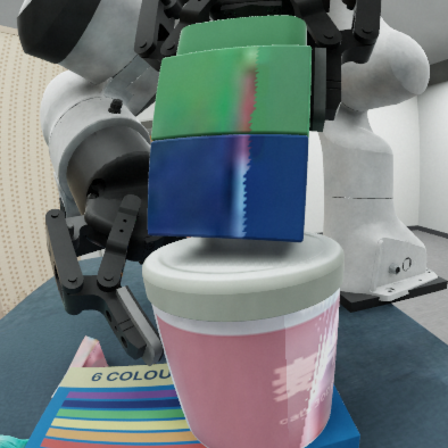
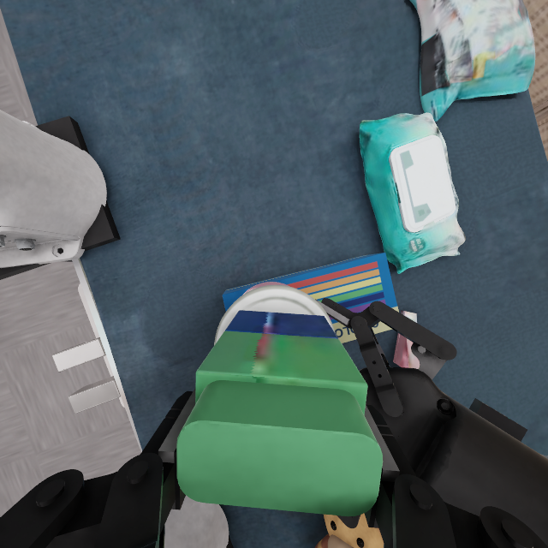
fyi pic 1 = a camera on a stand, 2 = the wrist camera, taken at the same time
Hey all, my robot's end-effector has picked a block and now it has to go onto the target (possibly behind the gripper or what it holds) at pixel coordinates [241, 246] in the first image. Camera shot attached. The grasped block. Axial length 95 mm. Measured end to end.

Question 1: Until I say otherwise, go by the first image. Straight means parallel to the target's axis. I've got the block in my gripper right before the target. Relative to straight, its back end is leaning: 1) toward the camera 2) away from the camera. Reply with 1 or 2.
2

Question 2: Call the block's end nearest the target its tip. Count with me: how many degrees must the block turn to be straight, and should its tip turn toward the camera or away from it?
5.3 degrees, away from the camera.

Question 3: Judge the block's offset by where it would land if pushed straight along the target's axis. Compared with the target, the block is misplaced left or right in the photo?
Left

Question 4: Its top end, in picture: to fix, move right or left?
left

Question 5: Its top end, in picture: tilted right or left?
right

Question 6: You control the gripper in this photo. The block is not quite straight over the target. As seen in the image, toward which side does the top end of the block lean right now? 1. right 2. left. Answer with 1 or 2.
1
